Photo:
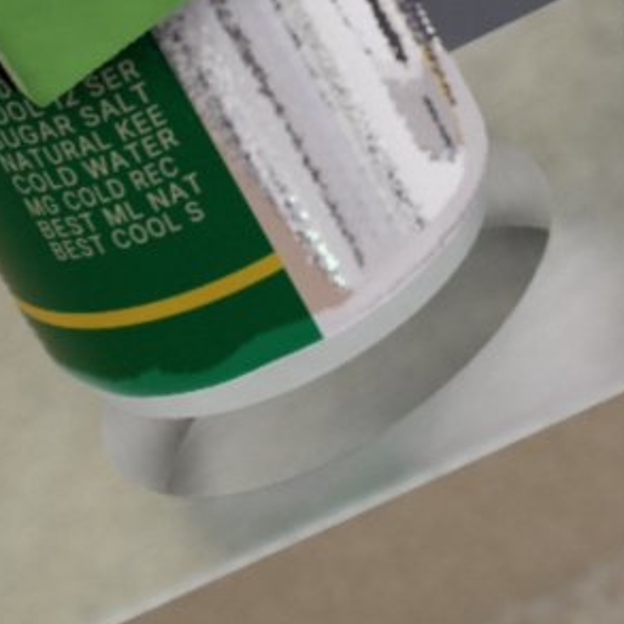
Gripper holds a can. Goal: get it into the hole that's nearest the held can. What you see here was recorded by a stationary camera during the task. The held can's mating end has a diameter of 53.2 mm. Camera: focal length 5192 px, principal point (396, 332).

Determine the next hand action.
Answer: Tilt the can's tail end 4° left, pivoting on its leading end. Move the can 1.0 mm right and 3.6 mm toward the camera. Then push it straight in.
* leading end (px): (289, 279)
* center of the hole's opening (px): (323, 312)
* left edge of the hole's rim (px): (109, 459)
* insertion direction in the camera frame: [0.49, 0.72, 0.50]
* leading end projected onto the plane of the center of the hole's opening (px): (306, 304)
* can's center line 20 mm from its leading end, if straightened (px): (195, 142)
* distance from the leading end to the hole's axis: 3.8 mm
